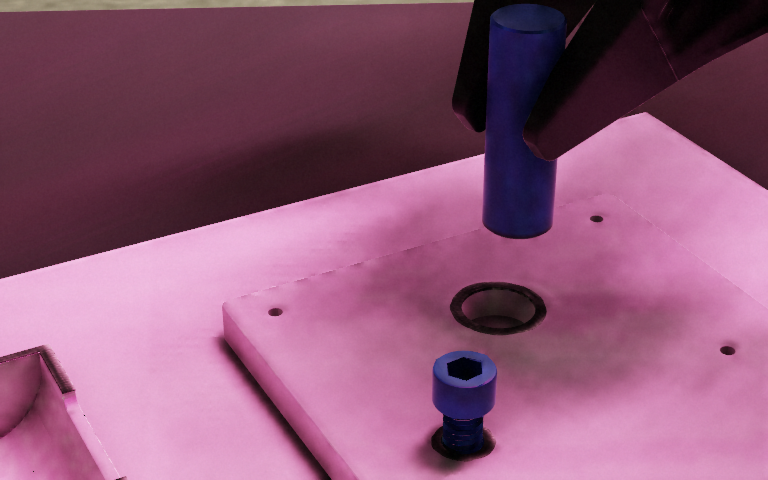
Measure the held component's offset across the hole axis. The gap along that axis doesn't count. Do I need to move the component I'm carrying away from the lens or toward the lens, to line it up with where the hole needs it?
I need to move it toward the lens.
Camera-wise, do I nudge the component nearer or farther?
nearer
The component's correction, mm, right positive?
-3.3 mm
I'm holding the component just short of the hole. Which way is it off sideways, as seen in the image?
Right.
